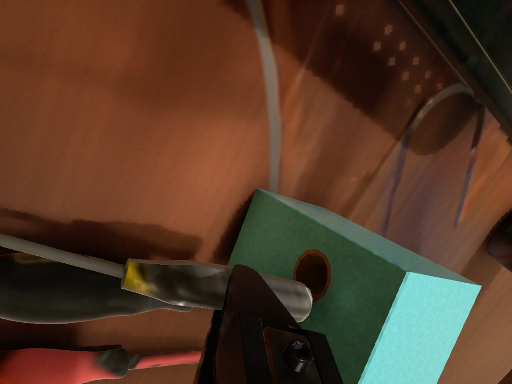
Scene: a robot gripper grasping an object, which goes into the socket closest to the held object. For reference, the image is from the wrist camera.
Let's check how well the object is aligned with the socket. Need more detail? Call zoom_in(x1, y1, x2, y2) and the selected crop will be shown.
zoom_in(220, 174, 430, 384)
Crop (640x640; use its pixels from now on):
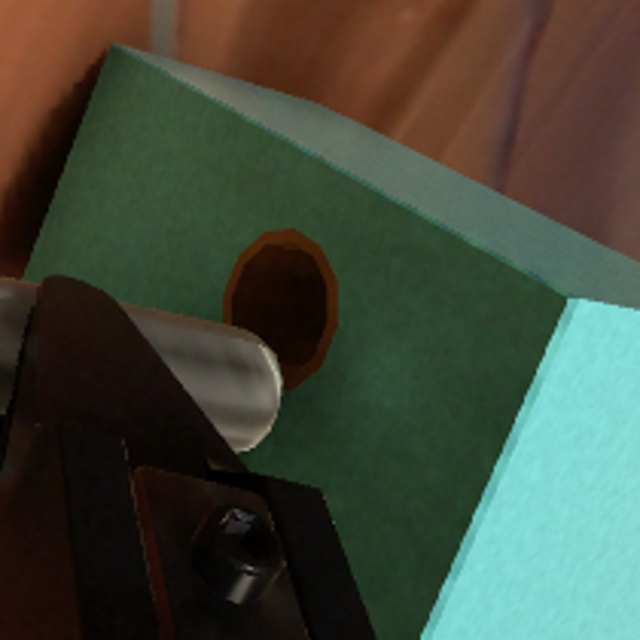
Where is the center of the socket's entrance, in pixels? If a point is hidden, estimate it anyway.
[277, 308]
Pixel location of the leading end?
[259, 395]
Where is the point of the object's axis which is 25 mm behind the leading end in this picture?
[39, 351]
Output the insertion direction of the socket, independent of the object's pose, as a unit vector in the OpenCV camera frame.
[0.78, 0.23, 0.58]
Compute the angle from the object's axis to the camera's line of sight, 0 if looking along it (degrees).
56.7°
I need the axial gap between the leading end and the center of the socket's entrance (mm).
8.3 mm
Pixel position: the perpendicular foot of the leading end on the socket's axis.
[224, 300]
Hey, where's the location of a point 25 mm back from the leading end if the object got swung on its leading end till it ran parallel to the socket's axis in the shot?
[63, 379]
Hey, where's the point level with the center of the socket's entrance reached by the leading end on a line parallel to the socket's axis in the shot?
[314, 400]
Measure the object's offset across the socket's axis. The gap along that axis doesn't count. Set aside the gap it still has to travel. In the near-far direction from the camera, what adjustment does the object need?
Move it farther from the camera.
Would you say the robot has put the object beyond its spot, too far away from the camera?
No
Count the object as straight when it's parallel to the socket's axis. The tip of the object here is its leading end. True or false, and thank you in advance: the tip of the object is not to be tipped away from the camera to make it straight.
False
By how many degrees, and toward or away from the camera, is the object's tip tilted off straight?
12.0 degrees, toward the camera.
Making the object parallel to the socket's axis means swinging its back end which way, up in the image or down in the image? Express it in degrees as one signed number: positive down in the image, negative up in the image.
4.7
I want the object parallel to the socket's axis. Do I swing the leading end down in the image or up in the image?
up
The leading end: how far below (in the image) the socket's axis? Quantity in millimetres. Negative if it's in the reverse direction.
9.3
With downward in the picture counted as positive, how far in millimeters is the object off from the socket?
+9.3 mm
